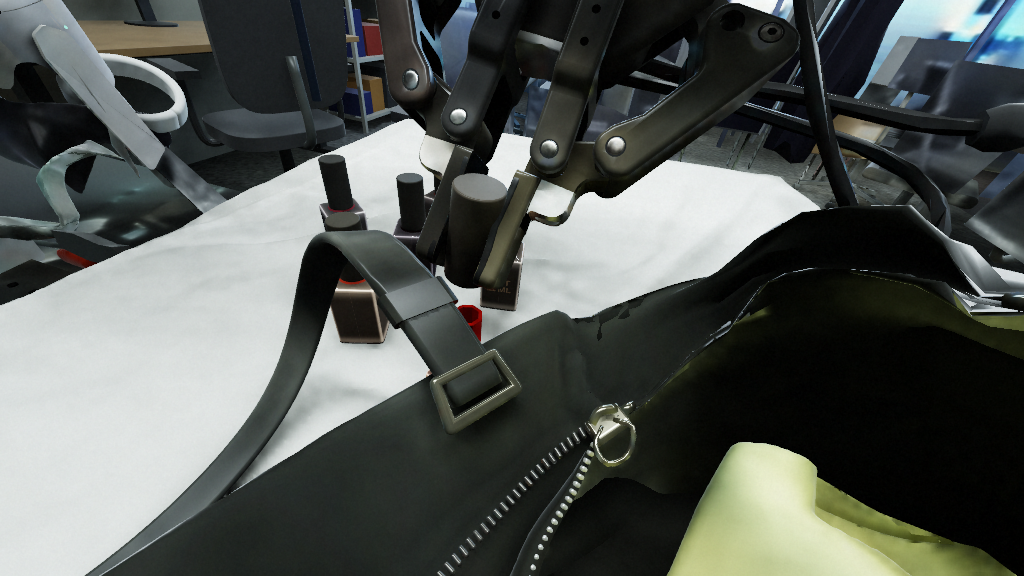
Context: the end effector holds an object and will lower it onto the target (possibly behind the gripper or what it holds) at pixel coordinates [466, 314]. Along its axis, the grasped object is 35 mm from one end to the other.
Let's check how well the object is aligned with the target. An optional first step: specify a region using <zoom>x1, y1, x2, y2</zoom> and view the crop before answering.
<zoom>340, 120, 590, 370</zoom>
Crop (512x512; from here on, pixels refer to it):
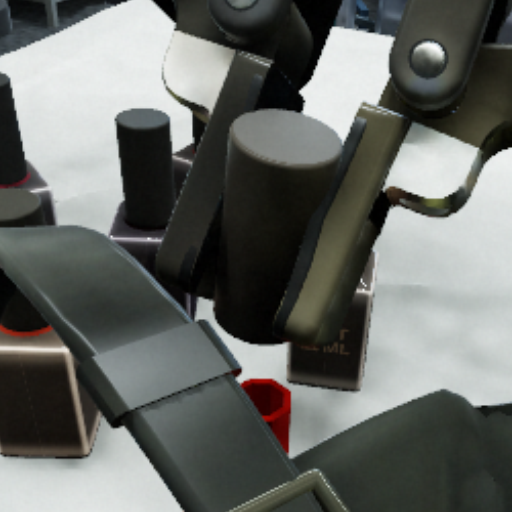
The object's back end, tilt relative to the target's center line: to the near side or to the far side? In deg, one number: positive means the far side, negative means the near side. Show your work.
Leading end at (261, 313)
30 mm back along its center line: (283, 164)
If it were straight, that would be at (264, 155)
The difference has a component of 7.1 px to the near side
At about 2.91 px/mm, that's 7.1 / 2.91 = 2.4 mm
Its back end leans asin(2.4 / 30) = 5° that way, so its leading end points to the far side
=> -5
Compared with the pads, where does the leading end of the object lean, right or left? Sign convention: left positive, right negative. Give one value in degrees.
0
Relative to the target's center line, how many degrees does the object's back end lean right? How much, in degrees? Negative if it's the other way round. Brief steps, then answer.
Leading end at (261, 313)
30 mm back along its center line: (283, 164)
If it were straight, that would be at (264, 155)
The difference has a component of 19.6 px right
At about 6.66 px/mm, that's 19.6 / 6.66 = 2.9 mm
Its back end leans asin(2.9 / 30) = 6° that way, so its leading end points left
=> +6
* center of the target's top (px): (259, 399)
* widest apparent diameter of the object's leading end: 96 px
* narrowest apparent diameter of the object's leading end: 62 px
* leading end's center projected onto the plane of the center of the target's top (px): (259, 399)
